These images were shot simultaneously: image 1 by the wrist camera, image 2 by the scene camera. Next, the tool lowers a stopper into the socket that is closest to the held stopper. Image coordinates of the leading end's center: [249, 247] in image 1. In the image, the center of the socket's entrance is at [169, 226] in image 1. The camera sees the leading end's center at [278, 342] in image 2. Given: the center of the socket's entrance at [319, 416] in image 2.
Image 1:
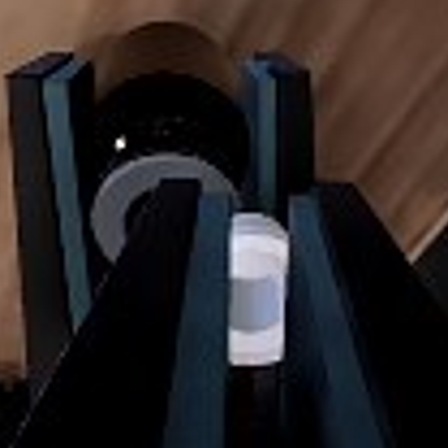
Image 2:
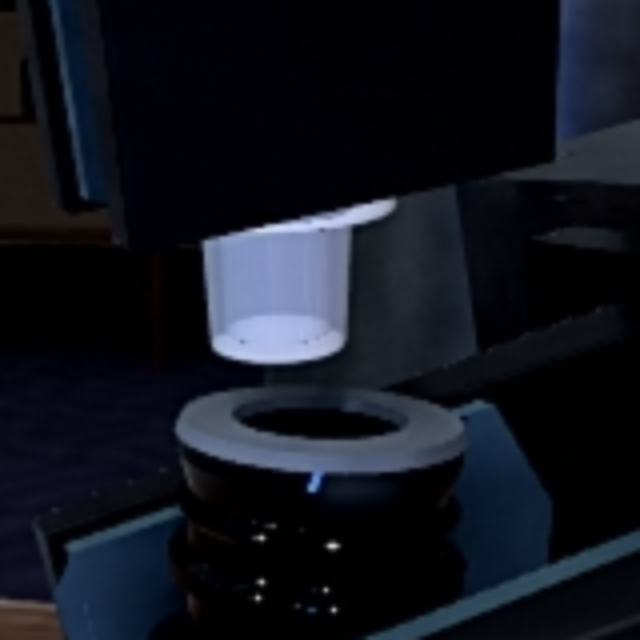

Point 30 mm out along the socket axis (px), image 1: [171, 412]
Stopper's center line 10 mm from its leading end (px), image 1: [251, 292]
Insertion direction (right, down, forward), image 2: [0.00, 0.98, 0.22]
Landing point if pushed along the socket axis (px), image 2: [277, 383]
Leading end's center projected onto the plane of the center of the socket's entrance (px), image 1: [247, 233]
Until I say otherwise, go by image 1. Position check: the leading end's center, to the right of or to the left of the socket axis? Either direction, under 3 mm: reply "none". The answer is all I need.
Right
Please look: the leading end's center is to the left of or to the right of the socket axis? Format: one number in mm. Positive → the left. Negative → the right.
-10
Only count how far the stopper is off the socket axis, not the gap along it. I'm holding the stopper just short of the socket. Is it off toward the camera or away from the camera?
It's off away from the camera.
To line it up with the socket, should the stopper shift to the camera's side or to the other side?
the camera's side
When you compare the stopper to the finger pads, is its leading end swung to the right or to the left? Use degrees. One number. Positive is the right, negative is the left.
0
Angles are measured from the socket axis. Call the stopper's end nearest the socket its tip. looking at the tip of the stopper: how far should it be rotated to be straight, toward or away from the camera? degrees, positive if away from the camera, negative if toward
-6°
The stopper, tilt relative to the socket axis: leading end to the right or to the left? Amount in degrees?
5° right
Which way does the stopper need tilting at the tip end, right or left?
Left
